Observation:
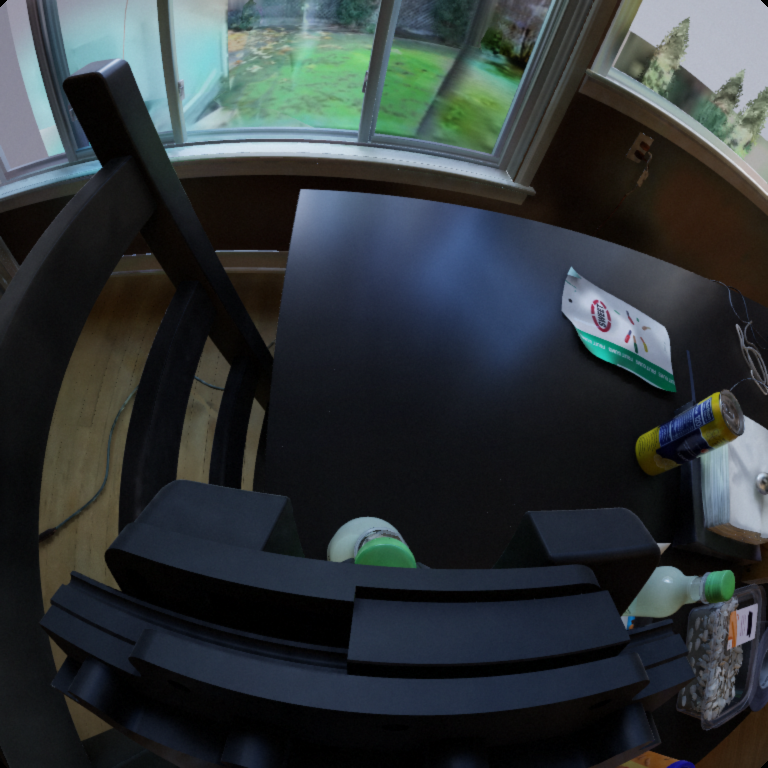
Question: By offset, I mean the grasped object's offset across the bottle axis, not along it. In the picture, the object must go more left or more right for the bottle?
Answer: More right
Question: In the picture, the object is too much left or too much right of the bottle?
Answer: Too much left
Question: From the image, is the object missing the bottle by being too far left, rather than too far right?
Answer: Yes
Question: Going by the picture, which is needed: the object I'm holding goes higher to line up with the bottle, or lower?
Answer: higher
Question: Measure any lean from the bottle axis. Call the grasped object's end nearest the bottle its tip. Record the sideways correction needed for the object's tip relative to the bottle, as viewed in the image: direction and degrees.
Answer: Left, 9°
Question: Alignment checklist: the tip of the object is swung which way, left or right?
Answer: right
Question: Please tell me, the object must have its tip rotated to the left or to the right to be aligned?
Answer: To the left.
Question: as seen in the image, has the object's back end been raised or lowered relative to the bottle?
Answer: it's been lowered.
